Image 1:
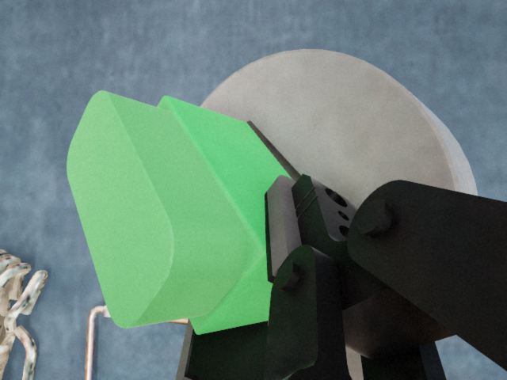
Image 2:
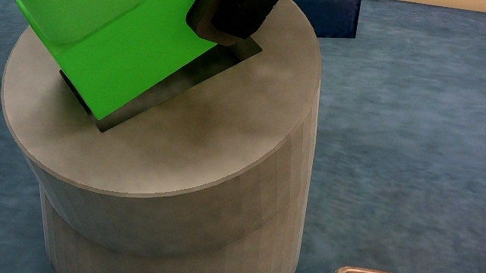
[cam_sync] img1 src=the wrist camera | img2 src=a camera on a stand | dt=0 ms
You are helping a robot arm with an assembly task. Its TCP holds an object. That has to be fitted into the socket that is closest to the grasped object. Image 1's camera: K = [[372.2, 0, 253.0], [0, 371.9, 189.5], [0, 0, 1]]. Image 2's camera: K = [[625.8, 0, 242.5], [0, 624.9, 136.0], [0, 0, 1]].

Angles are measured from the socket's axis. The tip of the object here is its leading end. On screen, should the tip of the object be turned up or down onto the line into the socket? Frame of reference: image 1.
up
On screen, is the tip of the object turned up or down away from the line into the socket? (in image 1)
down
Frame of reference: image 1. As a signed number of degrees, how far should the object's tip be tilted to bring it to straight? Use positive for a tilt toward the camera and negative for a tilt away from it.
-6°
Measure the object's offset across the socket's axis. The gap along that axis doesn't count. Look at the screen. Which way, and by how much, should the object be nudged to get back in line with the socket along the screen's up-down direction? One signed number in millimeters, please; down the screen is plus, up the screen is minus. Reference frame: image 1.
+2.3 mm
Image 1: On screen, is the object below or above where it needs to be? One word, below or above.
above
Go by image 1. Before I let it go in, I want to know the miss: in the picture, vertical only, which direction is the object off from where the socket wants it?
Up
